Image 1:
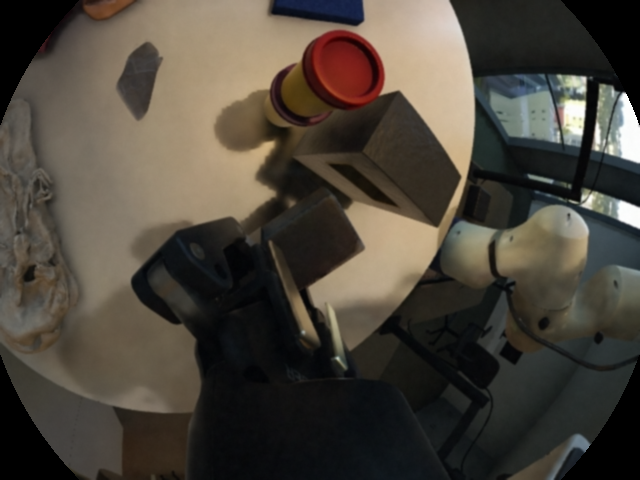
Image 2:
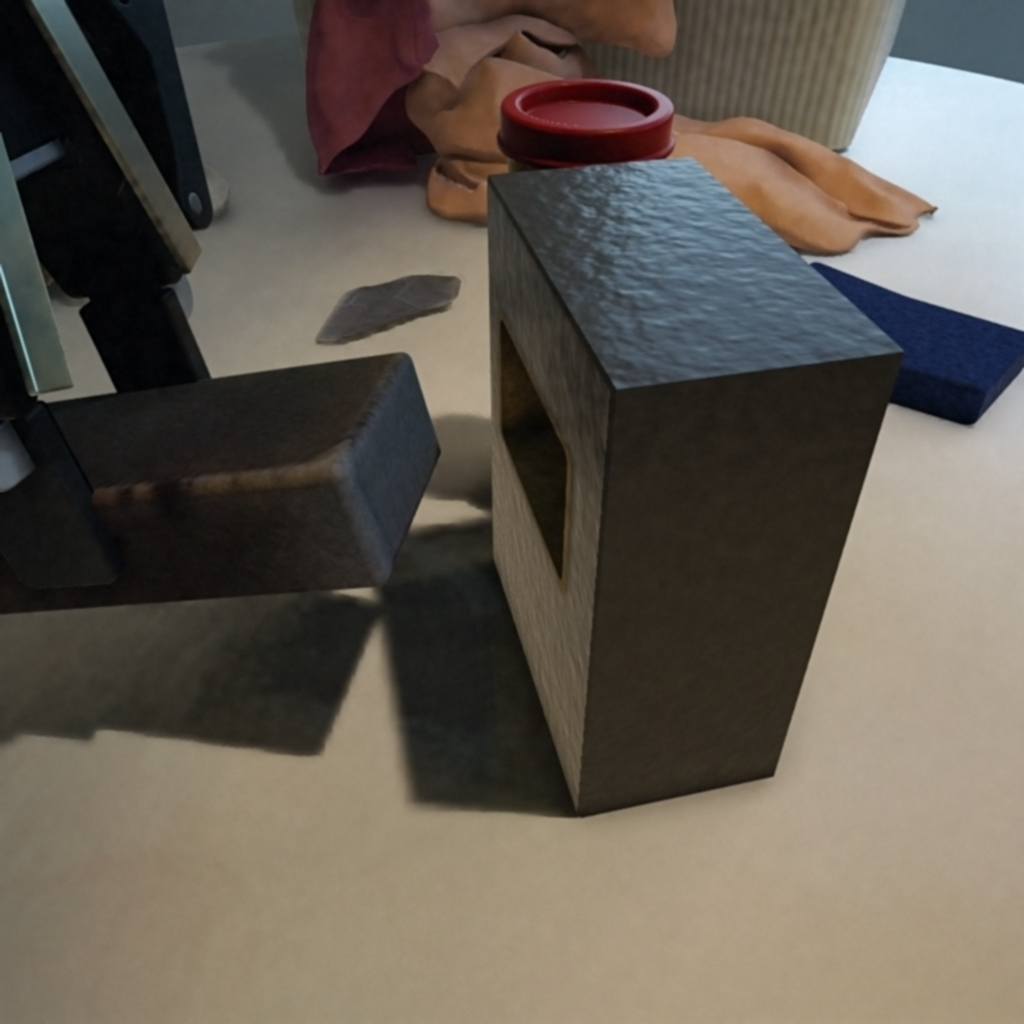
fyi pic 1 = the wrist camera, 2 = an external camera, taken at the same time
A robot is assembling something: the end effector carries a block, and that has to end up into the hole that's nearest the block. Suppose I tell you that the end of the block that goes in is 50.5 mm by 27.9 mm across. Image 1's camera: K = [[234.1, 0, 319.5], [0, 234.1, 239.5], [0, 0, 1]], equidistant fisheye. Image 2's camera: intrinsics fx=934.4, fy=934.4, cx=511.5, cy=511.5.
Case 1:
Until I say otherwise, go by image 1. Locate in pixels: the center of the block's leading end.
[345, 216]

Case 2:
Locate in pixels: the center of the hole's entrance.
[363, 185]

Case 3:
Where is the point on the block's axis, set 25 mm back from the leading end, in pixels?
[316, 235]

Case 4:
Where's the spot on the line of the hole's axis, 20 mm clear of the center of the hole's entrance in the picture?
[350, 208]

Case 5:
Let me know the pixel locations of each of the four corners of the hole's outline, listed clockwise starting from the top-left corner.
[326, 163], [350, 164], [399, 207], [373, 200]

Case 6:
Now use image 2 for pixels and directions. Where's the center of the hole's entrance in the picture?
[529, 442]

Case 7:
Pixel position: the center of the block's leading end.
[401, 461]

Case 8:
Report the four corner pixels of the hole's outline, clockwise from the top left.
[500, 314], [567, 457], [561, 585], [501, 432]

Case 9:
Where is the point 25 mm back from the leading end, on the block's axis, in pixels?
[292, 473]

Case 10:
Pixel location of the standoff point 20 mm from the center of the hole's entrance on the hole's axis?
[435, 455]

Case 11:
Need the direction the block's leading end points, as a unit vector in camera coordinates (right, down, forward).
[0.96, -0.09, -0.27]

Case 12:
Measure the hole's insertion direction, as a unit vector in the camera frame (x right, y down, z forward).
[0.97, -0.15, 0.18]

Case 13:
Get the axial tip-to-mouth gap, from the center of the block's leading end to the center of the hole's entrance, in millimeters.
27.1

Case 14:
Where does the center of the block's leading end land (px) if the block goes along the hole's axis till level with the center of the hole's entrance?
[529, 443]

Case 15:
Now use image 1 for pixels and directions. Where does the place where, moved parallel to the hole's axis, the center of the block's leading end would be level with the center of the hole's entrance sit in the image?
[363, 185]

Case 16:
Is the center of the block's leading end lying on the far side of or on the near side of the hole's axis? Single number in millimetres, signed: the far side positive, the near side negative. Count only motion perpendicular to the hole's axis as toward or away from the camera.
0.1

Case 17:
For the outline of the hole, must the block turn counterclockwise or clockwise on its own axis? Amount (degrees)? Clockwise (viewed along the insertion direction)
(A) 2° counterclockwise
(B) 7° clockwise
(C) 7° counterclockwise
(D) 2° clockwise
B

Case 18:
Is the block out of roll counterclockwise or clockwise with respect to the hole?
Counterclockwise

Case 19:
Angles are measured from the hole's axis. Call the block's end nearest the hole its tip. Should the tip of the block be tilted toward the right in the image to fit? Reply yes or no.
no

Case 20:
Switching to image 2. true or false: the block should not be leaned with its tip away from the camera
false

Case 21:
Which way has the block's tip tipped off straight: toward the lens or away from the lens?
Toward the lens, by 26°.
